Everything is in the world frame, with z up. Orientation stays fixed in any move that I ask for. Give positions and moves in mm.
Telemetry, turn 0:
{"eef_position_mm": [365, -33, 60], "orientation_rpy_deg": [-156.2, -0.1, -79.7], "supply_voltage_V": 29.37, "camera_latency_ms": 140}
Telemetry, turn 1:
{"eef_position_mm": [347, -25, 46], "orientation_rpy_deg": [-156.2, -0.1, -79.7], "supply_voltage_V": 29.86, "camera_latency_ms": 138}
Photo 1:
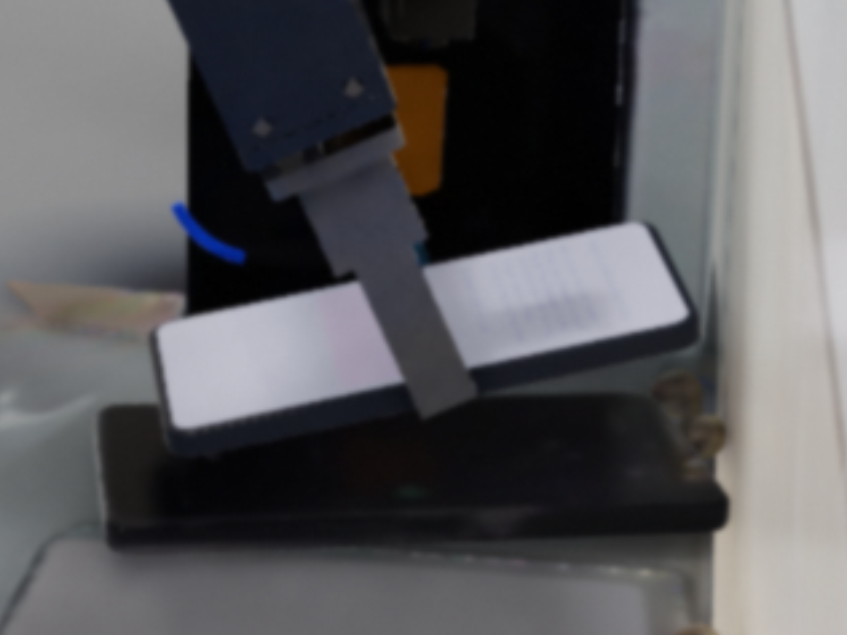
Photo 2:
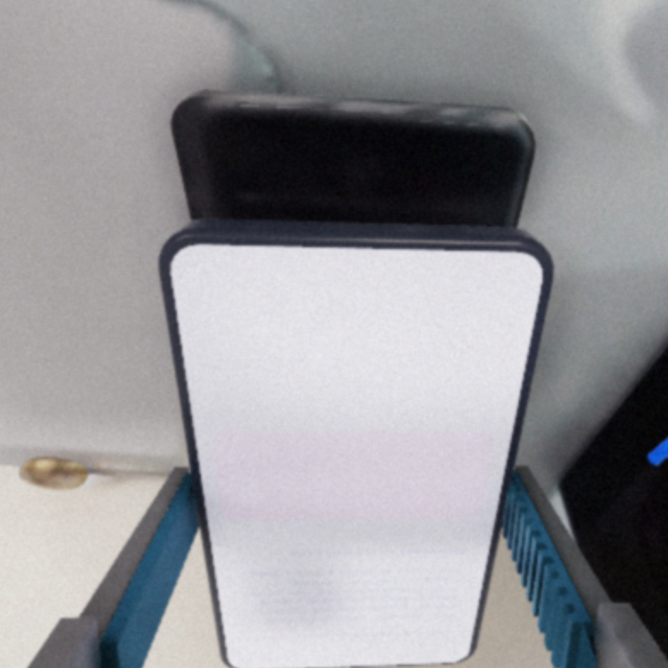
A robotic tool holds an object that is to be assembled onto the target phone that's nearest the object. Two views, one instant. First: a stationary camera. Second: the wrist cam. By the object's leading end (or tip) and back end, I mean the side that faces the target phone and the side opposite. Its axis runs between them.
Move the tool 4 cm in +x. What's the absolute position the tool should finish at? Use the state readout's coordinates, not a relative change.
[387, -25, 46]
